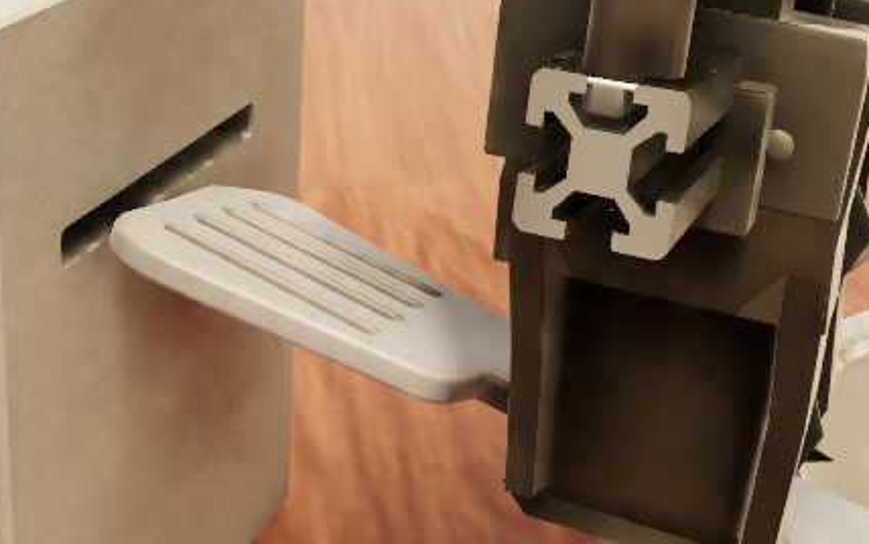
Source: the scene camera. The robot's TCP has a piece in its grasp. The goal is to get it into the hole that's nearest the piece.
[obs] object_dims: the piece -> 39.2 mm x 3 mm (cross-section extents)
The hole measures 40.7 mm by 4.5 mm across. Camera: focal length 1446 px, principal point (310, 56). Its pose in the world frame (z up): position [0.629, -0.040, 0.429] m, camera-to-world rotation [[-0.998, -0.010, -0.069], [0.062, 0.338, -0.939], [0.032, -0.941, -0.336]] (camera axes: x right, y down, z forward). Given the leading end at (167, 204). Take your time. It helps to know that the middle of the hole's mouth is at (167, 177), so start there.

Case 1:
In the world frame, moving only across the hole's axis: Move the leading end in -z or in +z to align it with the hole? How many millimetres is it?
2.7 mm +z
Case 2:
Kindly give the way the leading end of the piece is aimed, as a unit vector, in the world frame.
[0.83, -0.51, 0.22]
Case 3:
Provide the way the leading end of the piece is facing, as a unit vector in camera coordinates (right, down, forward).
[-0.85, -0.38, 0.35]
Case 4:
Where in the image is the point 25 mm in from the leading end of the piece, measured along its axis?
(362, 304)
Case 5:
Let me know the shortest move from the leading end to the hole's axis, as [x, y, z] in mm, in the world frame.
[-0.5, -0.8, 2.7]
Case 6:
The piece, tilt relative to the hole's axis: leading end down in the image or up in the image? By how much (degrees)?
12° up
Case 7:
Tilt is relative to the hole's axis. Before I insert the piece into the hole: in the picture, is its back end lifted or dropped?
Dropped
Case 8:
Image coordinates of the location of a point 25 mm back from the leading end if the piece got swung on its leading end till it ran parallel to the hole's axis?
(374, 255)
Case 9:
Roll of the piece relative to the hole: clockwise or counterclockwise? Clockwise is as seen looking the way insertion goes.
Clockwise
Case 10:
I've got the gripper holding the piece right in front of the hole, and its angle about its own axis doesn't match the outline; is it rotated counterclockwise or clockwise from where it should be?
It's rotated 17° clockwise from where it should be.
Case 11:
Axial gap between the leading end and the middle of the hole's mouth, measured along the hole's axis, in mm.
0.6 mm
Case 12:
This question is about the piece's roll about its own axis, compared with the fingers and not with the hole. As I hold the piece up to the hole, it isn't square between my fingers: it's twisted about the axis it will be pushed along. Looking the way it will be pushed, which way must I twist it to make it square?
Counterclockwise
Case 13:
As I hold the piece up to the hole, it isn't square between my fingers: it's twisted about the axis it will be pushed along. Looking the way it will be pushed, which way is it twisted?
Clockwise
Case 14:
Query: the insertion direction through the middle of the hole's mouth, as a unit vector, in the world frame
[0.87, -0.49, 0.00]
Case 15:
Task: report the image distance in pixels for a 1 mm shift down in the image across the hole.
9.1
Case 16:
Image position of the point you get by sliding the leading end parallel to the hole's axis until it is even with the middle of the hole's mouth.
(163, 202)
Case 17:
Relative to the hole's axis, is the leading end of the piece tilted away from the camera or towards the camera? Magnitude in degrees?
4° towards
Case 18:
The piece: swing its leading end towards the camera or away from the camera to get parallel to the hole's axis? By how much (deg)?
4° away
